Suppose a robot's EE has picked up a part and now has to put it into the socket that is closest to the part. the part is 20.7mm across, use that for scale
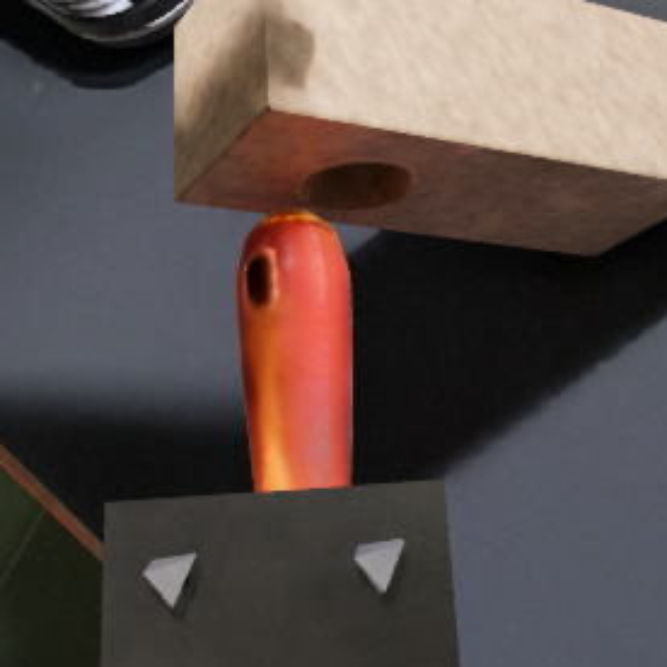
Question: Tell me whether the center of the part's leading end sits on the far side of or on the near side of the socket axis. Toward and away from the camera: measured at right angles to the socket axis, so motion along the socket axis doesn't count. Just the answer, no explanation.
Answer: near side
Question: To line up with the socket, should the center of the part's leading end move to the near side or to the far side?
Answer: far side
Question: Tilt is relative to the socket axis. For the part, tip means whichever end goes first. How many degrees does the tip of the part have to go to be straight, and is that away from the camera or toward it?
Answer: 6.1°, away from the camera
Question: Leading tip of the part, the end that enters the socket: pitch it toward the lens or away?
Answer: Away
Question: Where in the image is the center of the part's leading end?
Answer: (289, 213)
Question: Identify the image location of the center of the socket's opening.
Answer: (357, 187)
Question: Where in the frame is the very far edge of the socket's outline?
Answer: (357, 209)
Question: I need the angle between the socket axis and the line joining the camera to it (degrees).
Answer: 66.8°
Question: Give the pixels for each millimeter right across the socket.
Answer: 5.3
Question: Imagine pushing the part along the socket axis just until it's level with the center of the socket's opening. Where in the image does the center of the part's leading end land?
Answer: (288, 188)
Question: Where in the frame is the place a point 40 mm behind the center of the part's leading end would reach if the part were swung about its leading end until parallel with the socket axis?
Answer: (301, 439)
